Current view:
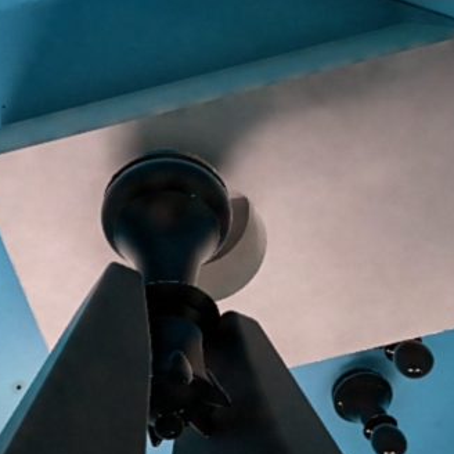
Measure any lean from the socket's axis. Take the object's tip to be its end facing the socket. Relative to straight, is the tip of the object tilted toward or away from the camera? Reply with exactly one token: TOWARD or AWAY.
TOWARD

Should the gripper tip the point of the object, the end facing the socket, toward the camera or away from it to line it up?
Away from it

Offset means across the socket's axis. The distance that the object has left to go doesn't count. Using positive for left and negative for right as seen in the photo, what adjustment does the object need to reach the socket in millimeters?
-3.9 mm

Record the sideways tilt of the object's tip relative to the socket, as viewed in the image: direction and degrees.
Right, 7°

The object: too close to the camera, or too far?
Too close

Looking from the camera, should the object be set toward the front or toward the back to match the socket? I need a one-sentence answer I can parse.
It should be set toward the back.

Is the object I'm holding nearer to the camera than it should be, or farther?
It's nearer than it should be.
